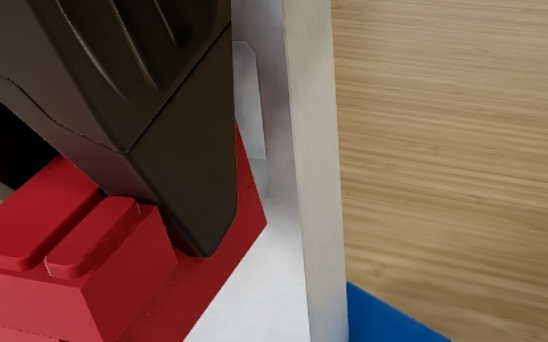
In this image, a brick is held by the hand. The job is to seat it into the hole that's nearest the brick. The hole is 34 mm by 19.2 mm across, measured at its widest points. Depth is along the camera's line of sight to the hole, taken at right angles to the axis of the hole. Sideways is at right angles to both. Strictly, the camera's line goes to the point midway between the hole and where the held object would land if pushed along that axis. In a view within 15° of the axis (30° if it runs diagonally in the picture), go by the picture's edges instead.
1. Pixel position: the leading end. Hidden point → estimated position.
(208, 150)
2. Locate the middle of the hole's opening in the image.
(213, 121)
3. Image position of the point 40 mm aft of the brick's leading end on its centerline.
(63, 309)
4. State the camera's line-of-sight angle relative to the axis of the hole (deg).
37°
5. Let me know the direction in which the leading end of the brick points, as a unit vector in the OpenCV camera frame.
[0.44, -0.48, 0.76]
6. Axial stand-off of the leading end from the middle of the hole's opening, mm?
11 mm
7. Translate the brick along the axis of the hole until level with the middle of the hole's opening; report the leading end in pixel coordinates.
(226, 119)
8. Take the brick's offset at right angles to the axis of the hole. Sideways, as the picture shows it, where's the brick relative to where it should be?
Too far right
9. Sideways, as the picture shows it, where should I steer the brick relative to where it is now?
Further left
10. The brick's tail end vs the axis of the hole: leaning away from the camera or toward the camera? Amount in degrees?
Away, 8°
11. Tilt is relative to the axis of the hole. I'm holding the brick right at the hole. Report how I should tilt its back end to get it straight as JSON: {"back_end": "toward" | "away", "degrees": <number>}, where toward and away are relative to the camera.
{"back_end": "toward", "degrees": 8}
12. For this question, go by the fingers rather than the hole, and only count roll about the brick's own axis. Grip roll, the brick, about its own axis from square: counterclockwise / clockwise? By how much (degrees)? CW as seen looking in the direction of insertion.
Clockwise, 2°
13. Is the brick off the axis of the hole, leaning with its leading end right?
Yes
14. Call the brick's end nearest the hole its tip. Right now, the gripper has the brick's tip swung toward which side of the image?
Right
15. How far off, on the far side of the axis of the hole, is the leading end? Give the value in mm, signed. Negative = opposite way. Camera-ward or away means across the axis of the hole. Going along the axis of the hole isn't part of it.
-2
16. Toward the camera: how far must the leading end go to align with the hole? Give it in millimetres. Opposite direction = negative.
-2
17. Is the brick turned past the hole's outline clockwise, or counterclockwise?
counterclockwise
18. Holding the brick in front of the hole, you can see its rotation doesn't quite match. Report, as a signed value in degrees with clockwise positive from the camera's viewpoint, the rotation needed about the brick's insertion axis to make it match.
+9 degrees
